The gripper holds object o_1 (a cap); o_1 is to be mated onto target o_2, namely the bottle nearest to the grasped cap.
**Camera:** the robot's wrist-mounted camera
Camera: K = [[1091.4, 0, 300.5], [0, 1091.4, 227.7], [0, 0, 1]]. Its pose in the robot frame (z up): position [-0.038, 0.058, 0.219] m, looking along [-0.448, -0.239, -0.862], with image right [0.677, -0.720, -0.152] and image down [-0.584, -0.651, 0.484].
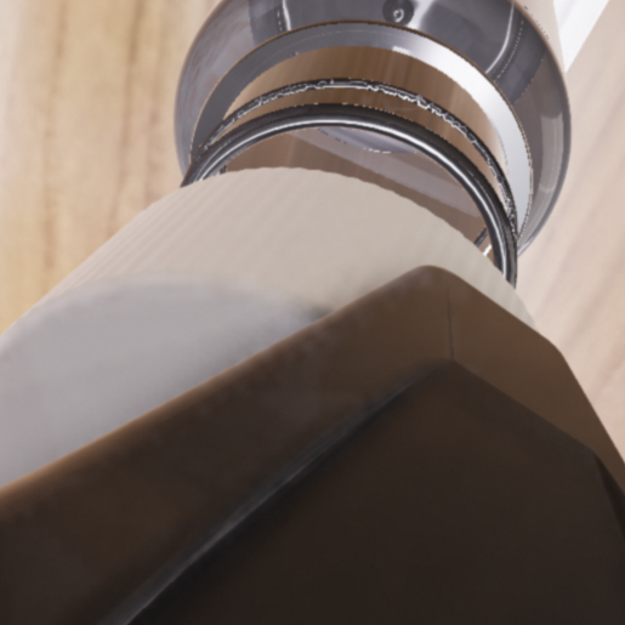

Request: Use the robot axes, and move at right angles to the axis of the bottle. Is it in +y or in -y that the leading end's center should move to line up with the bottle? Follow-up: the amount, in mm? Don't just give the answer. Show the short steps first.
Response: Move right ≈ 0.1 mm, along [0.54, -0.84, 0.00]
Move away from the camera ≈ 2.5 mm, along [-0.84, -0.54, 0.00]
y: 0.1 × -0.84 + 2.5 × -0.54 = -1.4 mm
Final answer: -y, 1.4 mm

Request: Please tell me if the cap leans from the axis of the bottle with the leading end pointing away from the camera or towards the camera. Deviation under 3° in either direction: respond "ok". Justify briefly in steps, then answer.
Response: Leading end at (303, 405)
10 mm back along its center line: (262, 482)
If it were straight, that would be at (281, 499)
The difference has a component of 10.8 px towards the camera
At about 11.21 px/mm, that's 10.8 / 11.21 = 1.0 mm
Its back end leans asin(1.0 / 10) = 6° that way, so its leading end points away from the camera
Final answer: Away

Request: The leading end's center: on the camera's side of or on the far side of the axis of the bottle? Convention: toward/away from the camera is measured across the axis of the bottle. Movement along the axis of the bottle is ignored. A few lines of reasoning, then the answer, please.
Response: Leading end at (303, 405), bottle at (336, 272)
Gap along the axis ≈ 22.9 mm
Pushed straight on, it lands at (340, 250)
Its miss has a component of 22.9 px towards the camera
Scale that way ≈ 9.18 px/mm
Offset = 22.9 / 9.18 = 2.5 mm
Final answer: Camera's side

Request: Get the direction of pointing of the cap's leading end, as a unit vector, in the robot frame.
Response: [0.00, -0.18, -0.98]

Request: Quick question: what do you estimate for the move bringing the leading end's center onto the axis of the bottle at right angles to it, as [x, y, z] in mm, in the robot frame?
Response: [-2.1, -1.4, 0.0]

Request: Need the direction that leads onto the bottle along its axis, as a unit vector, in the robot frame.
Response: [0.00, 0.00, -1.00]

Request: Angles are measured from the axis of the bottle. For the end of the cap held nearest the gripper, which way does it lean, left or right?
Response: left

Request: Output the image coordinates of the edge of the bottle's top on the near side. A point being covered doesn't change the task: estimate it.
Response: (374, 111)

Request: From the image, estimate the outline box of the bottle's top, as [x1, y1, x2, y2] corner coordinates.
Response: [163, 107, 517, 413]

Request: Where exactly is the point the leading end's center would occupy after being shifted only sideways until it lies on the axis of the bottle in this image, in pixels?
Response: (298, 430)

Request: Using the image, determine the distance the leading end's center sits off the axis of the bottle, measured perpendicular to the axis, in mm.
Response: 2.5 mm
